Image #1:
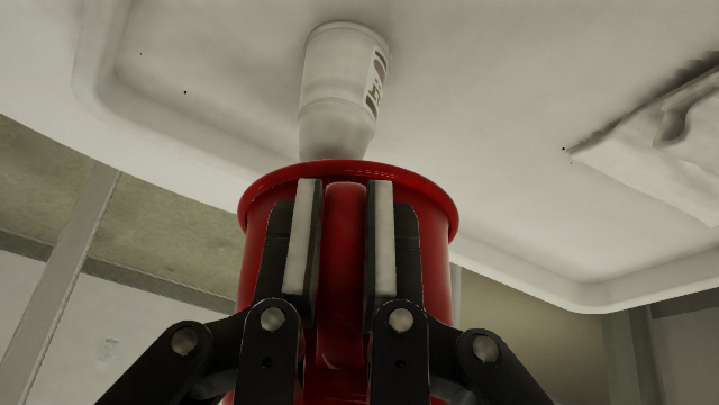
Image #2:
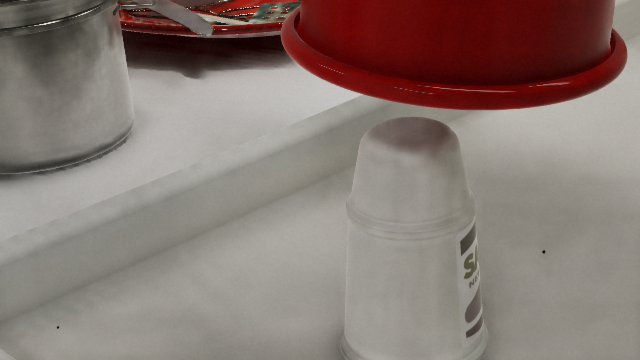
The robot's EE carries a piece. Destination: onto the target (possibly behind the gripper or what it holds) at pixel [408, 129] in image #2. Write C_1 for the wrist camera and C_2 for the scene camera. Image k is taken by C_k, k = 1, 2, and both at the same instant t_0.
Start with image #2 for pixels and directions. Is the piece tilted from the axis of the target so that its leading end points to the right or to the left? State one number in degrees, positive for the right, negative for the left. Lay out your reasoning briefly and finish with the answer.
Leading end at [450, 49]
10 mm back along its center line: [453, 13]
If it were straight, that would be at [450, 13]
The difference has a component of 3.6 px to the right
At about 3.78 px/mm, that's 3.6 / 3.78 = 1.0 mm
Its rear end leans asin(1.0 / 10) = 6° that way, so its leading end points to the left
=> -6
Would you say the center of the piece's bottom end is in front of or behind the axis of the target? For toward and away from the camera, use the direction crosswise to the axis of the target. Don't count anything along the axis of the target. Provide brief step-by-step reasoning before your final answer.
Image #2: leading end at [450, 49], target at [408, 129]
Image #1: leading end at [348, 219], target at [328, 169]
Let g be the gap along the axis, d the offset away from image #2's camera, and s the offset to the right in image #2
s ≈ 12.1 mm
In image #2 it looks 21.2 mm out along the axis: 0.92 g + 0.39 d - 0.01 s = 21.2
In image #1 it looks 19.2 mm out along the axis: 0.84 g - 0.51 d - 0.18 s = 19.2
Solving: g = 24.1 mm, d = -2.2 mm
=> In front
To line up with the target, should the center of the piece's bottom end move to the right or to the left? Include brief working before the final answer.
Leading end at [450, 49], target at [408, 129]
Gap along the axis ≈ 24.1 mm
Pushed straight on, it lands at [452, 131]
Its miss has a component of 43.3 px to the right
Scale that way ≈ 3.58 px/mm
Offset = 43.3 / 3.58 = 12.1 mm
=> Left
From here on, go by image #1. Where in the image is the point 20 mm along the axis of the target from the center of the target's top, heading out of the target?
[321, 207]
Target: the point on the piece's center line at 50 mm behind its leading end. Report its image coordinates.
[343, 336]
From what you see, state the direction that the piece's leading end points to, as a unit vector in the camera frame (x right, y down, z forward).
[0.03, -0.86, 0.52]
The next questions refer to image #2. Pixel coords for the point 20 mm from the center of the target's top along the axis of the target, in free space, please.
[406, 62]
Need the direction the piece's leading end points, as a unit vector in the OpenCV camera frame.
[-0.03, 0.90, 0.44]
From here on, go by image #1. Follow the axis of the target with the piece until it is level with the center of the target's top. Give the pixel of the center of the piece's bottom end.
[355, 171]
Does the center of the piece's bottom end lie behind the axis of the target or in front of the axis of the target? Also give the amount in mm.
In front, 1.5 mm
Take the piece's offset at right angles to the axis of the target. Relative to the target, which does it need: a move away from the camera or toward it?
away
